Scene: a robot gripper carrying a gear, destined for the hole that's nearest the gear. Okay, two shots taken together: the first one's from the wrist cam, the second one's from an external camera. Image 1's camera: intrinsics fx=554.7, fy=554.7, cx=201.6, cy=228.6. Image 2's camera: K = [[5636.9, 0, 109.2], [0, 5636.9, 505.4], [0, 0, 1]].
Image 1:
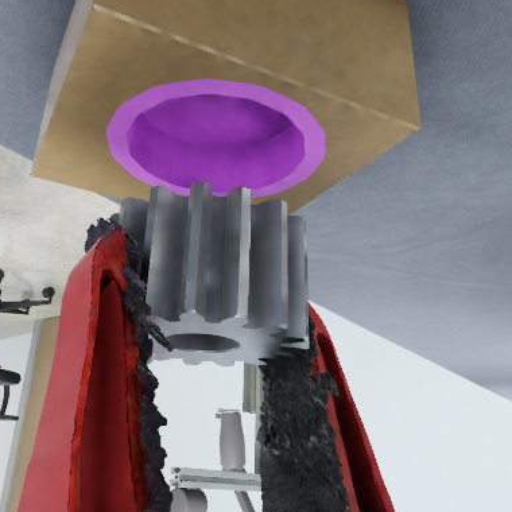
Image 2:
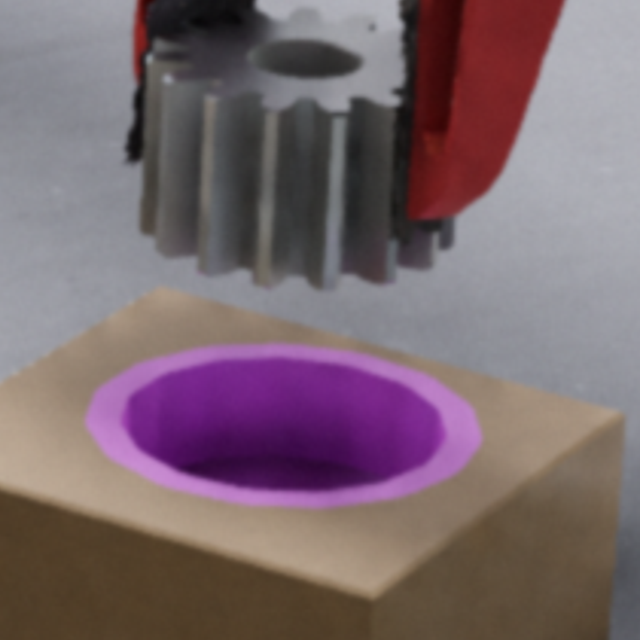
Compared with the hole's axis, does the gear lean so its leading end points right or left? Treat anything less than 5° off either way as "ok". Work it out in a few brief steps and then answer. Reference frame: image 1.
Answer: Leading end at x=208, y=230
20 mm back along its center line: x=202, y=319
If it were straight, that would be at x=202, y=320
The difference has a component of 0.3 px right
At about 4.94 px/mm, that's 0.3 / 4.94 = 0.1 mm
Its tail end leans asin(0.1 / 20) = 0° that way
Final answer: ok
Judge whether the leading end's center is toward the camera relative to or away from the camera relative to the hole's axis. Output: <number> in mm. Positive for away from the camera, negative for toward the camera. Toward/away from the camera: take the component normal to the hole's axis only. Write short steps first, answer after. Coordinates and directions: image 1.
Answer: Image 1: leading end at x=208, y=230, hole at x=215, y=150
Image 2: leading end at x=296, y=233, hole at x=283, y=423
Let g be the gap along the axis, d the offset away from image 1's camera, and s the offset to the right in image 1
s ≈ -0.3 mm
In image 1 it looks 17.3 mm out along the axis: 0.85 g + 0.53 d = 17.3
In image 2 it looks 25.6 mm out along the axis: 0.91 g - 0.41 d - 0.04 s = 25.6
Solving: g = 24.9 mm, d = -7.2 mm
Final answer: -7.2
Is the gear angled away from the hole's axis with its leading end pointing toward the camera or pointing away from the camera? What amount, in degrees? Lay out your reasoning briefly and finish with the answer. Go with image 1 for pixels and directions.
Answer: If it were straight, the gear would be seen about 66° from end-on
It's seen about 65° from end-on
Its tail end leans 66 - 65 = 1° toward the camera, so its leading end points away from the camera
Final answer: 1° away
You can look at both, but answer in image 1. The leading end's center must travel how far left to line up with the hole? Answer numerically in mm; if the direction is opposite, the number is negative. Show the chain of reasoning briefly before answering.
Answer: Leading end at x=208, y=230, hole at x=215, y=150
Gap along the axis ≈ 24.9 mm
Pushed straight in, it lands at x=215, y=134
Its miss has a component of 1.2 px left
Scale that way ≈ 4.13 px/mm
Offset = 1.2 / 4.13 = 0.3 mm
Final answer: -0.3
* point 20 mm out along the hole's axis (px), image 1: x=210, y=223
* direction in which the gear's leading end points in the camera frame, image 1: [0.06, -0.90, 0.43]
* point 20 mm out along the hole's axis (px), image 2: x=290, y=287
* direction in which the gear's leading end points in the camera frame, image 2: [-0.04, 0.91, 0.41]
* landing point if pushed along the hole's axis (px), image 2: x=287, y=401
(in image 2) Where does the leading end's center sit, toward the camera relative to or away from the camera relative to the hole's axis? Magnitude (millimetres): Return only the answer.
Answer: 7.1 mm away
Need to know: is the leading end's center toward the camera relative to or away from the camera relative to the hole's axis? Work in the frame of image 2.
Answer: away
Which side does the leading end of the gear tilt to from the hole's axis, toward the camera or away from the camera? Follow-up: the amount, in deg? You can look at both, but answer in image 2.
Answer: 1° toward
